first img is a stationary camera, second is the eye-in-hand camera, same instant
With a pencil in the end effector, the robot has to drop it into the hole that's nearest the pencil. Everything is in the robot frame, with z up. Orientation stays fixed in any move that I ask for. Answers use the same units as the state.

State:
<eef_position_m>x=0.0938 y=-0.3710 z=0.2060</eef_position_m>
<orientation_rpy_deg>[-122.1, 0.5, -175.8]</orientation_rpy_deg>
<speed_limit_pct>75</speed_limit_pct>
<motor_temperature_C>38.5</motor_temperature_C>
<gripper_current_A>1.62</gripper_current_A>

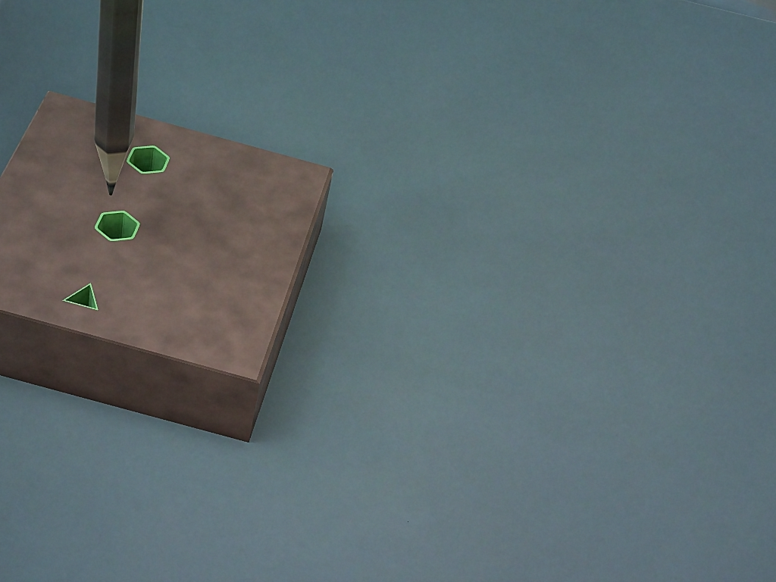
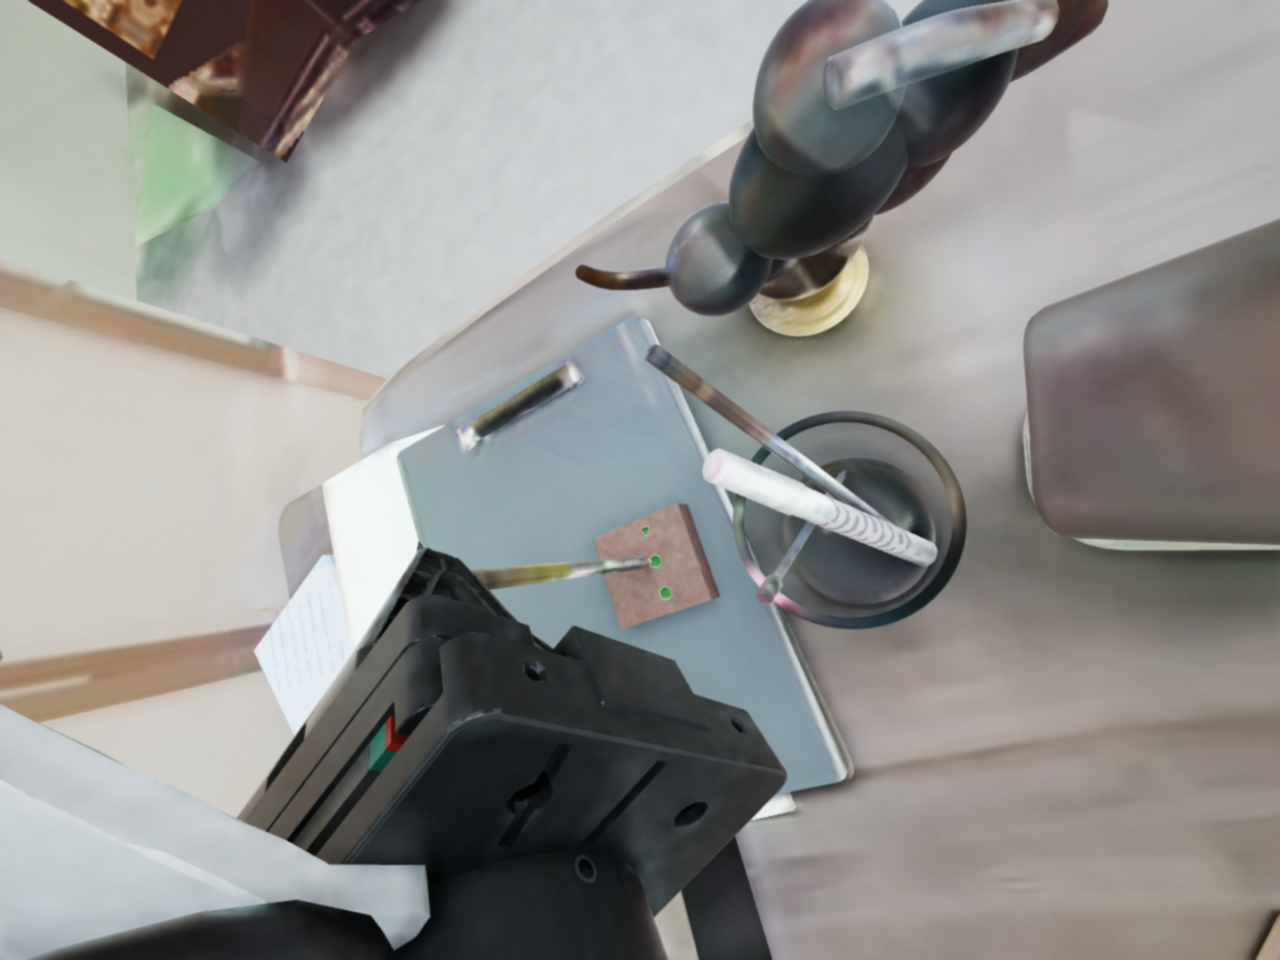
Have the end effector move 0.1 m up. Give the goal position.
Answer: x=0.0938 y=-0.3710 z=0.3060
